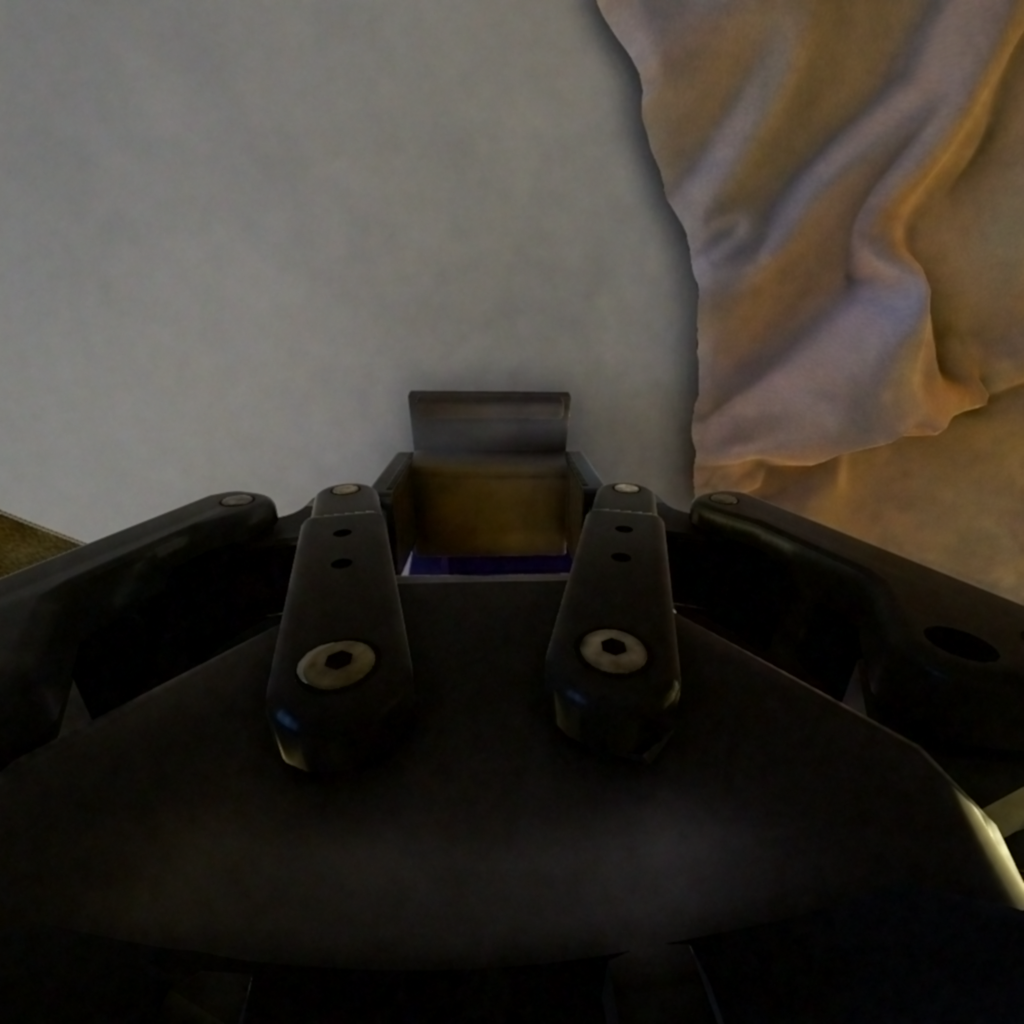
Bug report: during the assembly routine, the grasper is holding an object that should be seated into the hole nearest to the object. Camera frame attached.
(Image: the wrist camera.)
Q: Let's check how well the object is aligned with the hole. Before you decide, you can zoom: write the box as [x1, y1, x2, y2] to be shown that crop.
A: [300, 320, 620, 640]
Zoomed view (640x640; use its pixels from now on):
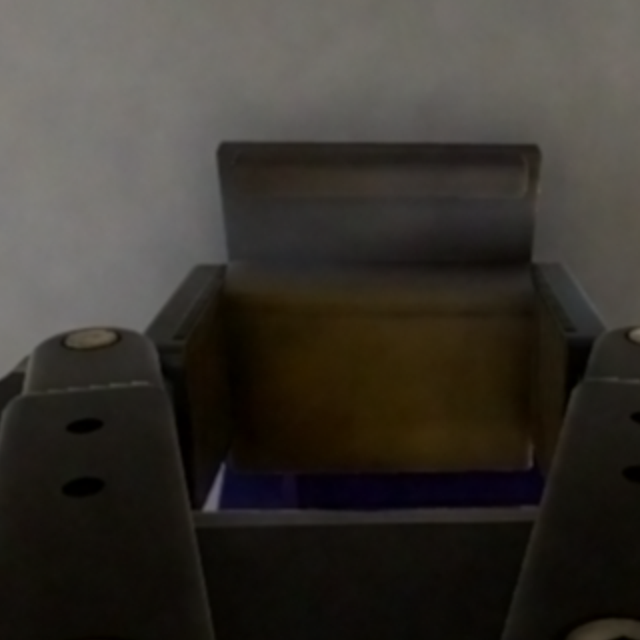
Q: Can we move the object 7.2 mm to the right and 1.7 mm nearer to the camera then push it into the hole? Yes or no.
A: No. Tilt the object's back end 5° nearer to the camera, pivoting on its leading end. Then make that move, and guide it straight in.
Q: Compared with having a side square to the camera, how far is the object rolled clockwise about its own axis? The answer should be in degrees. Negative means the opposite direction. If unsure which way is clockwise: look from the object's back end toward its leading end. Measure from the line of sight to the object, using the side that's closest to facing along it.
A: -1
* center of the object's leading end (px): (381, 433)
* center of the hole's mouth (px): (428, 456)
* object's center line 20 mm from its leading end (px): (381, 321)
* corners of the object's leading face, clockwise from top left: (245, 396), (513, 394), (531, 474), (230, 478)
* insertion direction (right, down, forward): [-0.02, 0.76, 0.65]
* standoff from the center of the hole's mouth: 3.1 mm
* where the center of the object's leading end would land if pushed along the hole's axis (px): (381, 448)
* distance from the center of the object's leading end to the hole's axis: 7.4 mm
